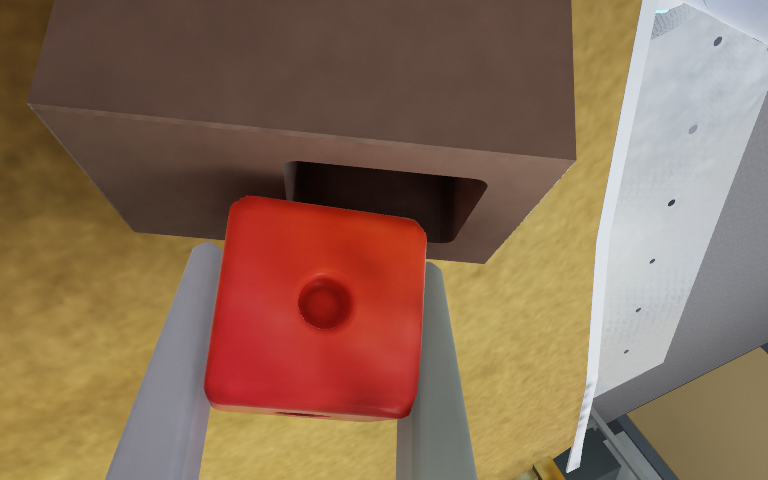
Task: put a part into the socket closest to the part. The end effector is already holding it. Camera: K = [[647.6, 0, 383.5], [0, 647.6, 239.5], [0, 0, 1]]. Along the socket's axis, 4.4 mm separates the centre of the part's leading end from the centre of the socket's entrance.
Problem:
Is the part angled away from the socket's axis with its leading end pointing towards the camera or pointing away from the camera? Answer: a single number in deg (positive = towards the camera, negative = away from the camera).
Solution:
1

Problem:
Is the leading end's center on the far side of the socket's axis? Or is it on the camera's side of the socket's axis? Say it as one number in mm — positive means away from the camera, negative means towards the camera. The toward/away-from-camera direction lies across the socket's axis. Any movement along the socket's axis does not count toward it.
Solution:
4.0

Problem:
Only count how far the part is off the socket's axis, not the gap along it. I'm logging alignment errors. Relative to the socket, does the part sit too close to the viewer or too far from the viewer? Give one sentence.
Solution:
It sits too far from the viewer.

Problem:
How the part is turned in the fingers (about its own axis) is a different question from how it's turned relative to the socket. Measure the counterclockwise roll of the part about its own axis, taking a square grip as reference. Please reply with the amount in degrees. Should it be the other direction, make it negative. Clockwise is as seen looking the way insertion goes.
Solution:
-6

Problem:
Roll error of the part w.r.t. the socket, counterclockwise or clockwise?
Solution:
Clockwise
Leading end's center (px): (320, 231)
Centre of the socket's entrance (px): (378, 207)
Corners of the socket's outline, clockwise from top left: (281, 159), (491, 180), (451, 244), (290, 229)
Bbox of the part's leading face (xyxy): [231, 188, 428, 264]
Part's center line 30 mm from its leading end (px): (304, 392)
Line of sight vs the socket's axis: 69°
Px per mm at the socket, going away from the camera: 2.0
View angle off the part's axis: 72°
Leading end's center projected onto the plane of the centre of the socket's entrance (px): (323, 210)
